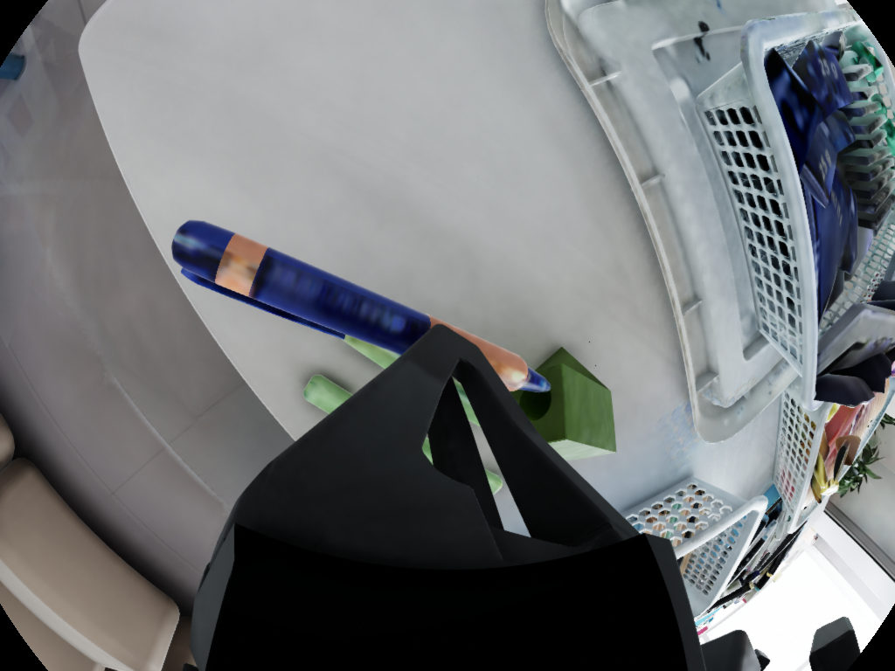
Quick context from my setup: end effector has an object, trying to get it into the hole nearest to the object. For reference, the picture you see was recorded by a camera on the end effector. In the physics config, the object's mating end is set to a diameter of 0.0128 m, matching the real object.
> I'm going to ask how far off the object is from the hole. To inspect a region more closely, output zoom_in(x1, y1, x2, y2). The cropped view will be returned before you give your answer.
zoom_in(490, 330, 620, 460)
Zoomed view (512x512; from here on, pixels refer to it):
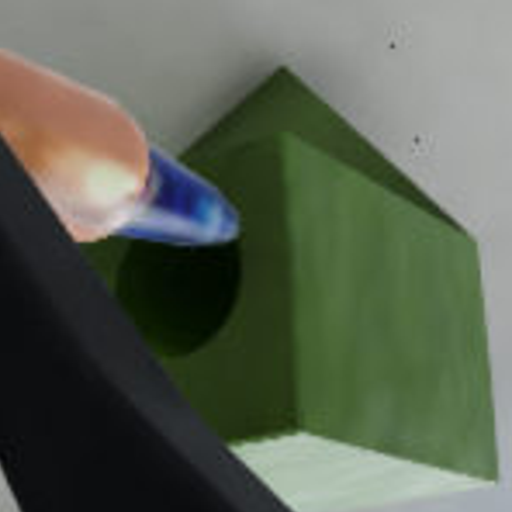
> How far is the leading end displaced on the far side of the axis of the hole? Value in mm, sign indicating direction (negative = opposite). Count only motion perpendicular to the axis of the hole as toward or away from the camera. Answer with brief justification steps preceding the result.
Leading end at (226, 225), hole at (176, 281)
Gap along the axis ≈ 2.8 mm
Pushed straight in, it lands at (243, 233)
Its miss has a component of 42.9 px closer to the camera
Scale that way ≈ 8.38 px/mm
Offset = 42.9 / 8.38 = 5.1 mm
So: -5.1
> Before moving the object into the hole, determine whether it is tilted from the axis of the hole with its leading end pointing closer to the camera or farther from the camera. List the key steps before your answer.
Leading end at (226, 225)
20 mm back along its center line: (68, 165)
If it were straight, that would be at (87, 162)
The difference has a component of 17.5 px farther from the camera
At about 8.79 px/mm, that's 17.5 / 8.79 = 2.0 mm
Its back end leans asin(2.0 / 20) = 6° that way, so its leading end points closer to the camera
So: Closer
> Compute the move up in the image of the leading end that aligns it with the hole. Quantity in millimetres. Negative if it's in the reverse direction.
-6.5
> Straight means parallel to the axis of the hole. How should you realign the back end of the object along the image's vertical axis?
Tilt it up
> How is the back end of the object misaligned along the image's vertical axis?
Tilted down
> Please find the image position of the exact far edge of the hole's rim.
(122, 258)
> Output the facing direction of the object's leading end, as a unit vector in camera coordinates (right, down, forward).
[0.81, 0.33, 0.48]
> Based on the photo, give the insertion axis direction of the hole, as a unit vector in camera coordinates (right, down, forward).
[0.75, 0.35, 0.56]
